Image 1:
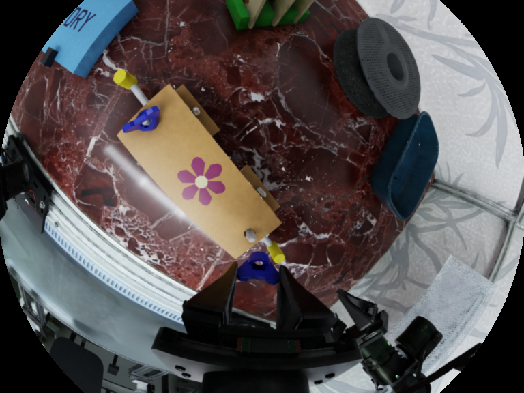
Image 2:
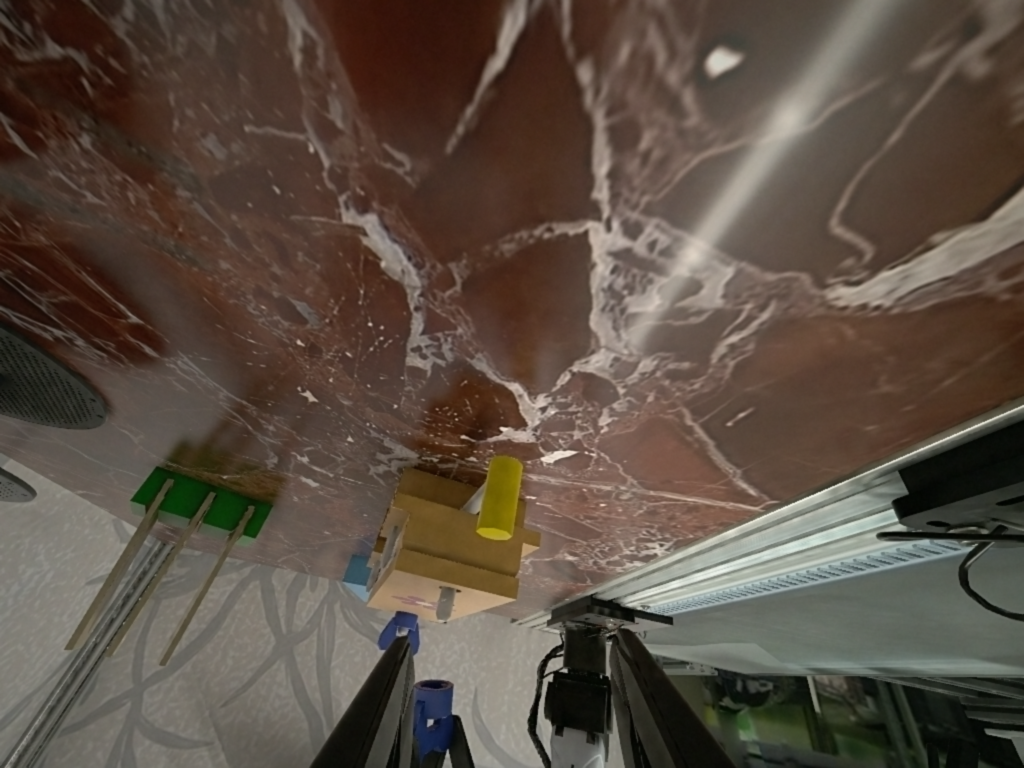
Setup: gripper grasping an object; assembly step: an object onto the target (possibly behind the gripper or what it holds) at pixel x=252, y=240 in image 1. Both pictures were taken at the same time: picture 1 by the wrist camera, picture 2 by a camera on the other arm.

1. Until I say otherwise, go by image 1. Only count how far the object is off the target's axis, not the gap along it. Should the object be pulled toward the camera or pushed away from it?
pulled
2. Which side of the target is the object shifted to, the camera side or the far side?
The far side, 3.9 mm.
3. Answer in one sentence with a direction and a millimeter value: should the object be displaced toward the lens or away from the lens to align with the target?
It should be displaced 3.9 mm toward the lens.
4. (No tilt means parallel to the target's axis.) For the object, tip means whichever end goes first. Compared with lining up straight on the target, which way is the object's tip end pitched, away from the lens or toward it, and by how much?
Away from the lens, 7°
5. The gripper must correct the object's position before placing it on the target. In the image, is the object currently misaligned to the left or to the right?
To the left
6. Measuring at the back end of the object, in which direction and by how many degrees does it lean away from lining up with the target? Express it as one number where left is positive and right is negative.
+14°
